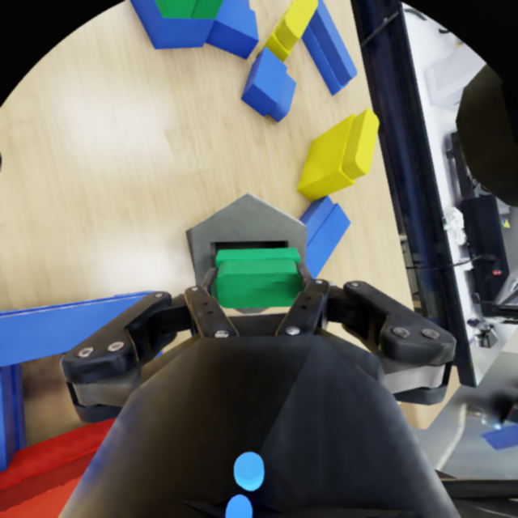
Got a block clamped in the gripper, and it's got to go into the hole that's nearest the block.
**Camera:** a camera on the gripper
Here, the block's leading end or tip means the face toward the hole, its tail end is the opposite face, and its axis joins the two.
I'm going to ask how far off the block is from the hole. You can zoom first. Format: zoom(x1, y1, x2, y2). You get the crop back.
zoom(170, 190, 350, 370)
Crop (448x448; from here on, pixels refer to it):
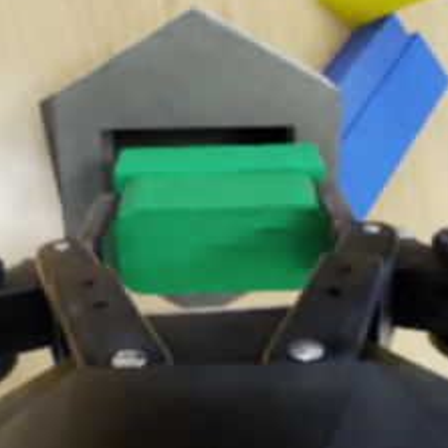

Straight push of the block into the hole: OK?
No. Swing the block's tail end 7° toward the camera, pivoting on its leading end. Move the block 7.0 mm left and 2.5 mm toward the camera. Then push it straight in.

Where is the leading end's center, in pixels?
(219, 189)

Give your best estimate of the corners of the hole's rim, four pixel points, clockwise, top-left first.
(99, 129), (295, 125), (293, 219), (106, 222)

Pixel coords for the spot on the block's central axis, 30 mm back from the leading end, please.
(220, 234)

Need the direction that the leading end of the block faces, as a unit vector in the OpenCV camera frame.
[-0.02, -0.41, 0.91]

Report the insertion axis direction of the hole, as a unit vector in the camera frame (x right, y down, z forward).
[-0.01, -0.30, 0.95]

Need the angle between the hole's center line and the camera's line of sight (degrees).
18°

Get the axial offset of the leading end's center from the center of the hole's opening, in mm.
6.7 mm

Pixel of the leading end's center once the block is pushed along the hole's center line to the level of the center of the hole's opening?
(219, 182)

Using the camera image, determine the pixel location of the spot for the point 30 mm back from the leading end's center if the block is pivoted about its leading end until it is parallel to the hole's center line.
(219, 223)
